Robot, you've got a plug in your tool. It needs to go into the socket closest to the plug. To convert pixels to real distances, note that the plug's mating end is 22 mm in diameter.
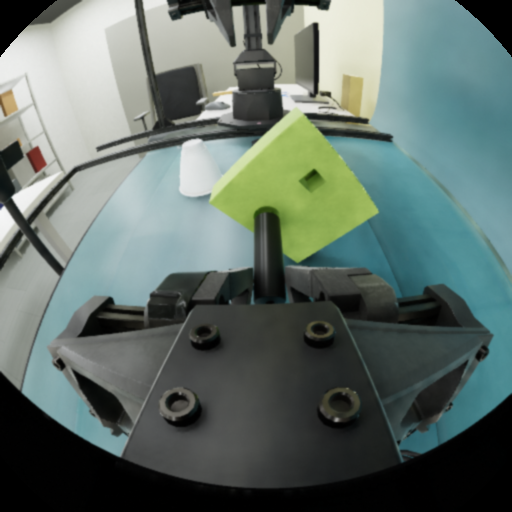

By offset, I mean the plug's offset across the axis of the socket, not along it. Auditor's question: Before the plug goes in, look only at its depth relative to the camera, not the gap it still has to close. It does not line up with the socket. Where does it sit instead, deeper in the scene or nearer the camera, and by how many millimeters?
Nearer the camera, 2 mm
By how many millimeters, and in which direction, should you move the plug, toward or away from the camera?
2 mm away from the camera
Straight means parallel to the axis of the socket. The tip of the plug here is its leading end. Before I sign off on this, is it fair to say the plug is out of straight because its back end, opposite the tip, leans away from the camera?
Yes
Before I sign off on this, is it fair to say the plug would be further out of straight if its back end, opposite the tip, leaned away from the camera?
Yes
